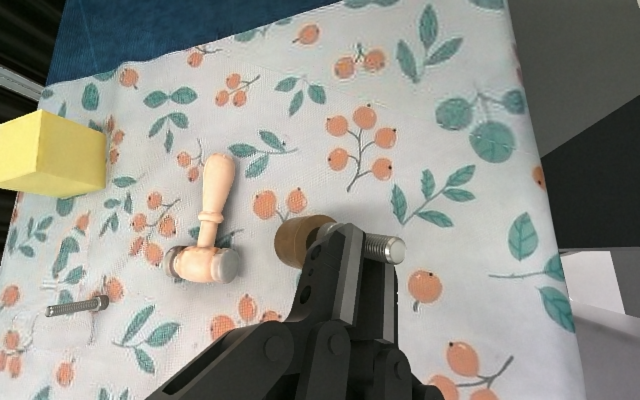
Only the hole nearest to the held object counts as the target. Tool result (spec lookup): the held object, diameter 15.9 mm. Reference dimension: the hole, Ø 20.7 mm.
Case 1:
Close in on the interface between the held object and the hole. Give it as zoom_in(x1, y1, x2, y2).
zoom_in(240, 150, 420, 330)
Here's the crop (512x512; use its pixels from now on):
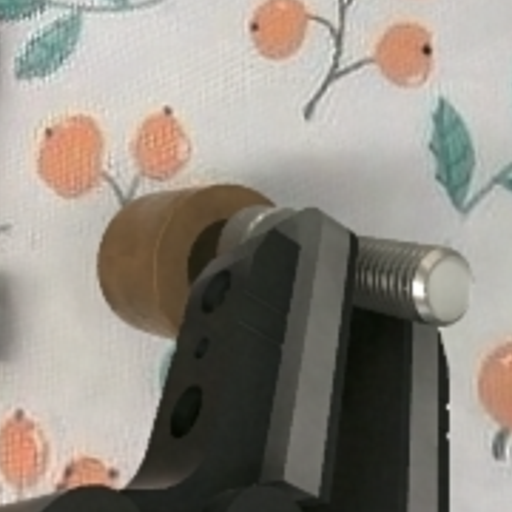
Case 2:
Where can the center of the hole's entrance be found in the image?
(231, 267)
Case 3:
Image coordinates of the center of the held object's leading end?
(254, 249)
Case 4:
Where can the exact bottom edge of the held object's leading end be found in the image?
(250, 294)
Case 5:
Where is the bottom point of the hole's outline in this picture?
(228, 317)
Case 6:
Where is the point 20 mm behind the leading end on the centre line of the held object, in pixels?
(315, 261)
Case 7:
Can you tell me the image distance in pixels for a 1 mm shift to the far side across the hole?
4.1
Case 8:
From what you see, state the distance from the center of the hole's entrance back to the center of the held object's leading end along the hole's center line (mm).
23.9
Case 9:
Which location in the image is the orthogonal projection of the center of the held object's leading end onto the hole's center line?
(294, 272)
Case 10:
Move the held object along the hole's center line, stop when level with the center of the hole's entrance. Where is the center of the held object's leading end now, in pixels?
(195, 247)
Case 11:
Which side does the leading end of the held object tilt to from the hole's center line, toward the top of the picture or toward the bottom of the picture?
up
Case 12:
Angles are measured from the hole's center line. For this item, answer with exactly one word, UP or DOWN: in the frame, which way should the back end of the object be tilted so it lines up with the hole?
UP
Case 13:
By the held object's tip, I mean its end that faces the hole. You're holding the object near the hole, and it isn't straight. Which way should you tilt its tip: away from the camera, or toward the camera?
toward
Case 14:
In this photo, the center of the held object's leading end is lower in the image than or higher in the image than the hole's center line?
higher
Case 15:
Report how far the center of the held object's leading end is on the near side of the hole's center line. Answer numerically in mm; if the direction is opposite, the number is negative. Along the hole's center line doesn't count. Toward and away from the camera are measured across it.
8.8
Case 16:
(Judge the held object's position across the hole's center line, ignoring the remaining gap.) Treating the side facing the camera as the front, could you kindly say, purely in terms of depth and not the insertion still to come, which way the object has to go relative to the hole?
Toward the back
